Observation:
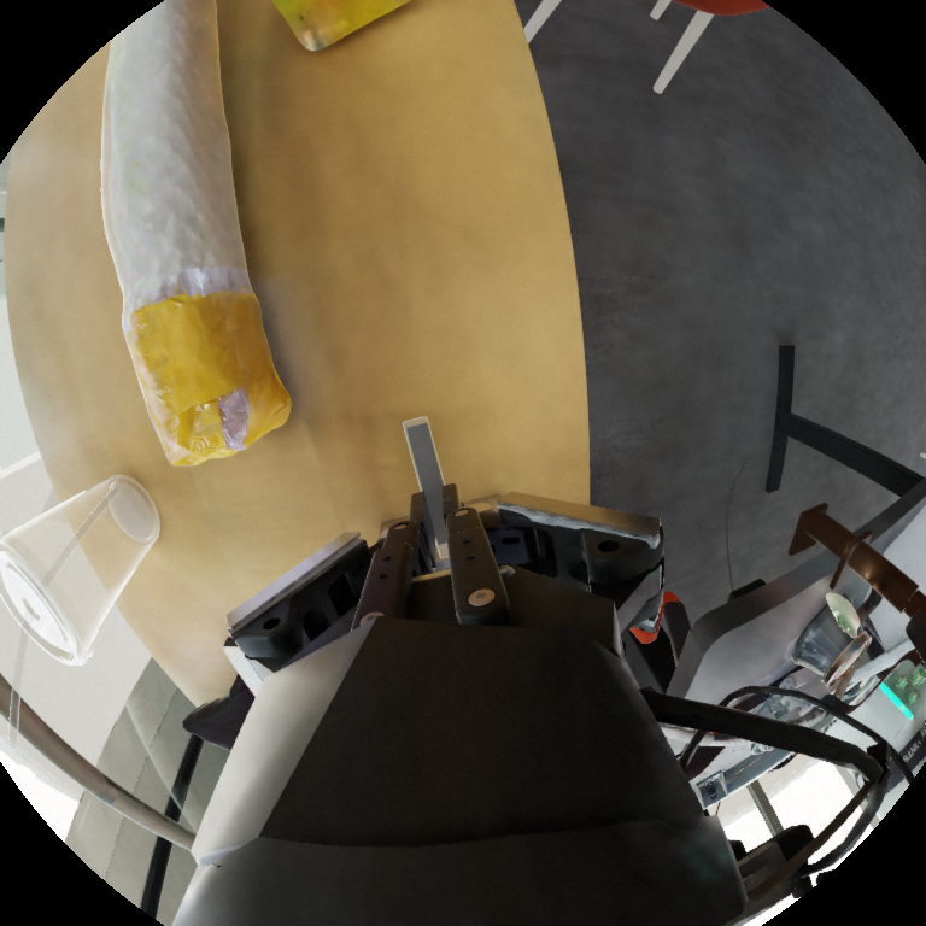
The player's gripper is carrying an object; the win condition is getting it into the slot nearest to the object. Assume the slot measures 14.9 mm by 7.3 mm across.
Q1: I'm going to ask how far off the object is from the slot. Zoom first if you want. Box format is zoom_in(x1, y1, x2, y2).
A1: zoom_in(380, 470, 510, 600)
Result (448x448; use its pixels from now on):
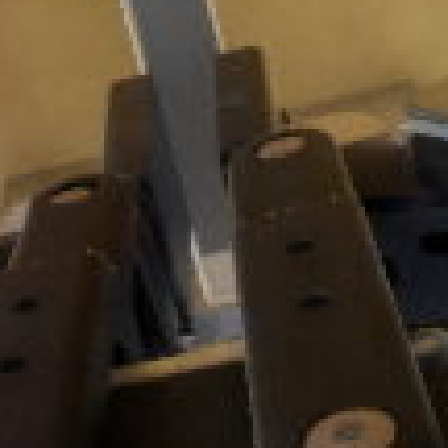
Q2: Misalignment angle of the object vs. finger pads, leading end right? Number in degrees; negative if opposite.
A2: -0.1
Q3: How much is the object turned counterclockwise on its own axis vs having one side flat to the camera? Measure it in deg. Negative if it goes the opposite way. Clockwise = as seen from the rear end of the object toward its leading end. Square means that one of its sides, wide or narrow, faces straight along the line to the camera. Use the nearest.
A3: -6.3
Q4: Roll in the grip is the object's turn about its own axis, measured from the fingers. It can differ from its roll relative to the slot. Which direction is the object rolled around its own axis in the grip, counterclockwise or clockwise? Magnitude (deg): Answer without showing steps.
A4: 1.2° clockwise
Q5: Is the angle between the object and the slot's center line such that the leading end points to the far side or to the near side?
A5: near side
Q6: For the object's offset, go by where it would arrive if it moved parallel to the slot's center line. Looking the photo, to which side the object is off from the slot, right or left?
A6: Right
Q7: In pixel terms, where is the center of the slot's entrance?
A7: [229, 322]
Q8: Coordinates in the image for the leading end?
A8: [247, 293]
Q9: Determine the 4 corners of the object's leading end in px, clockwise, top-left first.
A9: [209, 296], [286, 278], [287, 289], [208, 308]
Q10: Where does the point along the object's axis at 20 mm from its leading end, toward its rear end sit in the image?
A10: [211, 166]
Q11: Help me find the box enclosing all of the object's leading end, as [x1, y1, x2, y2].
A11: [208, 278, 287, 308]
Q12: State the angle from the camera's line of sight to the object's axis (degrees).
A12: 67.4
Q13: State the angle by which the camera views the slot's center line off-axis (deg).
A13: 53.3
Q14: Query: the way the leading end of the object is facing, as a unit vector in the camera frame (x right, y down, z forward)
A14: [0.24, 0.96, 0.17]
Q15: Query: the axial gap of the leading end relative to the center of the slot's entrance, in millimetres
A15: 3.6
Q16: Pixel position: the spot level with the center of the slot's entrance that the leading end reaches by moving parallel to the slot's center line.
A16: [253, 312]
